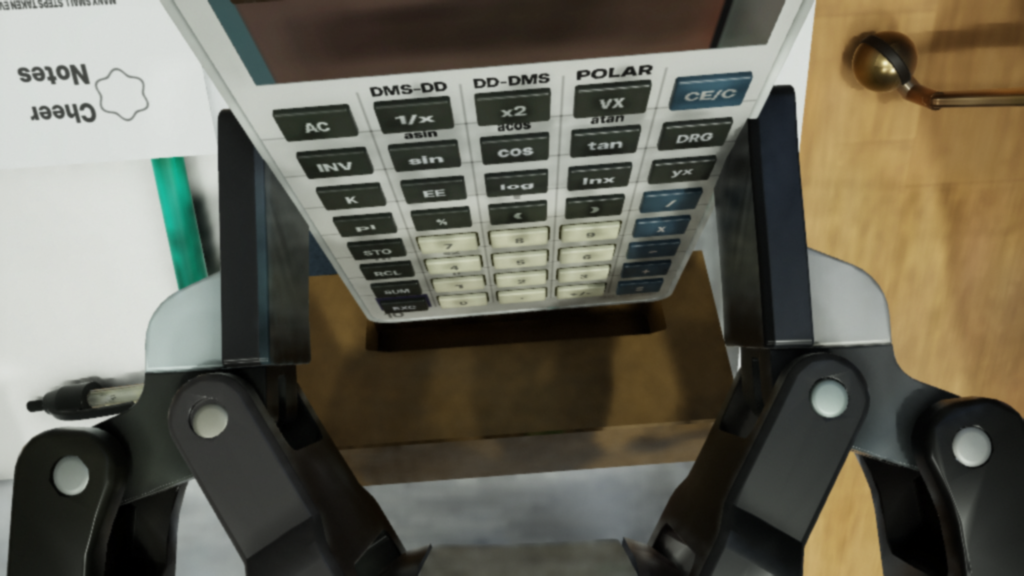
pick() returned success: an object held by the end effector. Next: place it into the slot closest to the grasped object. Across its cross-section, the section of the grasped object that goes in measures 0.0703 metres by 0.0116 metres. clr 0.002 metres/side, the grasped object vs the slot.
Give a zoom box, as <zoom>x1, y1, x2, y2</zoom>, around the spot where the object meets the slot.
<zoom>250, 0, 780, 530</zoom>
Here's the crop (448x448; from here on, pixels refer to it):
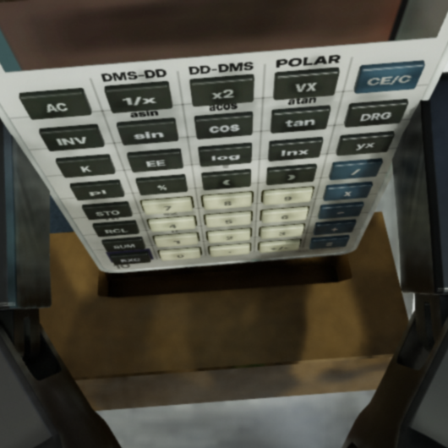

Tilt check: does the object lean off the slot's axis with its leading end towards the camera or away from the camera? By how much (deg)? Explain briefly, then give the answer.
Leading end at (226, 246)
50 mm back along its center line: (221, 164)
If it were straight, that would be at (227, 126)
The difference has a component of 35.0 px towards the camera
At about 3.66 px/mm, that's 35.0 / 3.66 = 9.6 mm
Its back end leans asin(9.6 / 50) = 11° that way, so its leading end points away from the camera
So: 11° away

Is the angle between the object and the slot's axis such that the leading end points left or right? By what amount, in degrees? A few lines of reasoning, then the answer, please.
Leading end at (226, 246)
50 mm back along its center line: (221, 164)
If it were straight, that would be at (227, 126)
The difference has a component of 5.5 px left
At about 4.72 px/mm, that's 5.5 / 4.72 = 1.2 mm
Its back end leans asin(1.2 / 50) = 1° that way, so its leading end points right
So: 1° right
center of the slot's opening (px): (224, 266)
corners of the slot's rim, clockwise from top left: (98, 252), (343, 235), (353, 281), (97, 298)
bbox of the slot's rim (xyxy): [97, 235, 353, 298]
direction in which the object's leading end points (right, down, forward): [0.03, 0.35, 0.94]
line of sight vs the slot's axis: 29°
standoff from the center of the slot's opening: 12.1 mm
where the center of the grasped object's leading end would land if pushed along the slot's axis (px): (226, 267)
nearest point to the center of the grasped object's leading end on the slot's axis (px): (224, 245)
